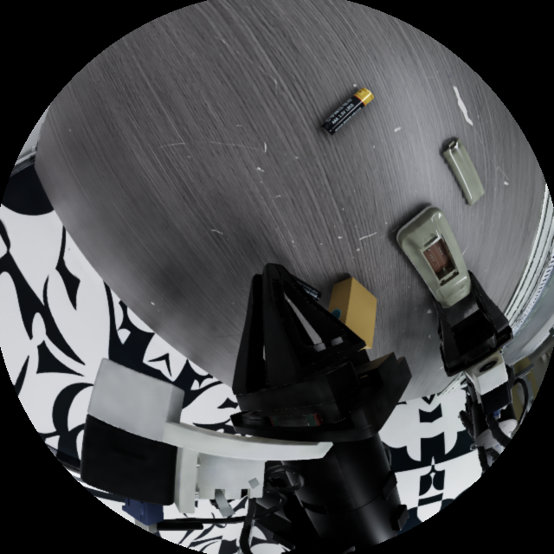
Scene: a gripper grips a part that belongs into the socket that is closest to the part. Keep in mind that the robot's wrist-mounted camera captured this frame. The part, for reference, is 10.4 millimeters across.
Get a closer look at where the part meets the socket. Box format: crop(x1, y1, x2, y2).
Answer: crop(280, 260, 380, 360)
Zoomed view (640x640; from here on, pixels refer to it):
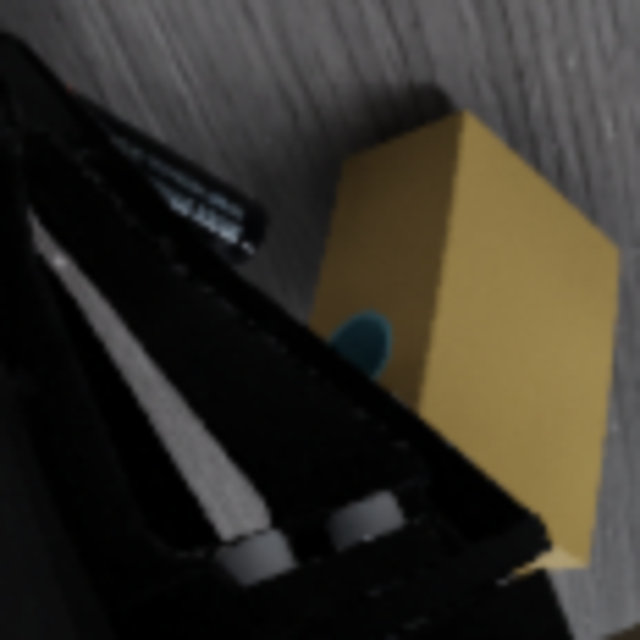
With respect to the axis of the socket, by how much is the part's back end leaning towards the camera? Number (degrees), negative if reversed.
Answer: 6
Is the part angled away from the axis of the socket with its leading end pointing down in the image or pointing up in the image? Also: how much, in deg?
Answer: Up, 4°
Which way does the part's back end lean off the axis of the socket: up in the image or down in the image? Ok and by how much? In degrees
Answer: Down, 4°
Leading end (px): (243, 235)
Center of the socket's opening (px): (353, 356)
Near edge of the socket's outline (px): (375, 372)
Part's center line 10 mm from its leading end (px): (188, 203)
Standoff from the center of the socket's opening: 26.7 mm
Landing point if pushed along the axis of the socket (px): (374, 327)
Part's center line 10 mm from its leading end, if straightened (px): (188, 196)
